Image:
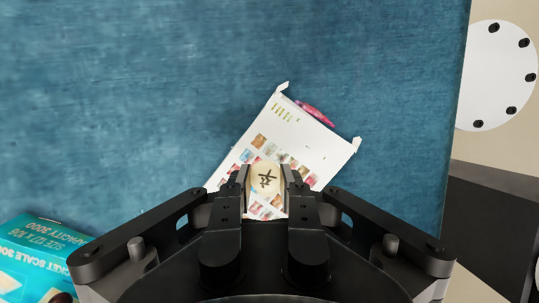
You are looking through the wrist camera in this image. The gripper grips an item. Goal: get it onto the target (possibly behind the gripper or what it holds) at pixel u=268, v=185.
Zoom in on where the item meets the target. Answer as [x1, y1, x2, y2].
[210, 110, 320, 220]
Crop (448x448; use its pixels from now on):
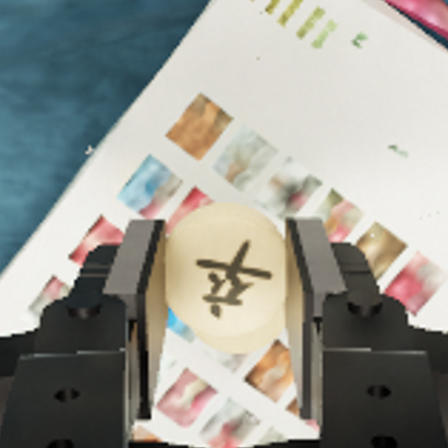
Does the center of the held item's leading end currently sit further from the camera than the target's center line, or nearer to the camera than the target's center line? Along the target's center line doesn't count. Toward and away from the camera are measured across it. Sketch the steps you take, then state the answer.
Leading end at [226, 260], target at [237, 304]
Gap along the axis ≈ 21.7 mm
Pushed straight on, it lands at [226, 234]
Its miss has a component of 70.4 px nearer to the camera
Scale that way ≈ 4.18 px/mm
Offset = 70.4 / 4.18 = 16.8 mm
So: nearer
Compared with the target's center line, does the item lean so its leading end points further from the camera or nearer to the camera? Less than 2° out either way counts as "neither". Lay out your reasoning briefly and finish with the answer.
If it were straight, the item would be seen about 16° from end-on
It's seen about 21° from end-on
Its tail end leans 21 - 16 = 5° further from the camera, so its leading end points nearer to the camera
So: nearer
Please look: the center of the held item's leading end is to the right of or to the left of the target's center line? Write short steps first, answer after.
Leading end at [226, 260], target at [237, 304]
Gap along the axis ≈ 21.7 mm
Pushed straight on, it lands at [226, 234]
Its miss has a component of 10.5 px to the left
Scale that way ≈ 4.33 px/mm
Offset = 10.5 / 4.33 = 2.4 mm
So: left
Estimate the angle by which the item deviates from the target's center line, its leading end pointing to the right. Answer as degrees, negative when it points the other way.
0
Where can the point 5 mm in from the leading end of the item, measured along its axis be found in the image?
[225, 269]
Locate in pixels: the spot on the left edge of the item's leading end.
[163, 261]
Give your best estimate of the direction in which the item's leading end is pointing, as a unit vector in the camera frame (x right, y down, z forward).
[-0.02, -0.25, 0.97]
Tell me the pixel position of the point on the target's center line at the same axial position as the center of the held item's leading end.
[239, 339]
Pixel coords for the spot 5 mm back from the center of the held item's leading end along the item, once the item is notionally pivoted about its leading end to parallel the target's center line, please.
[225, 267]
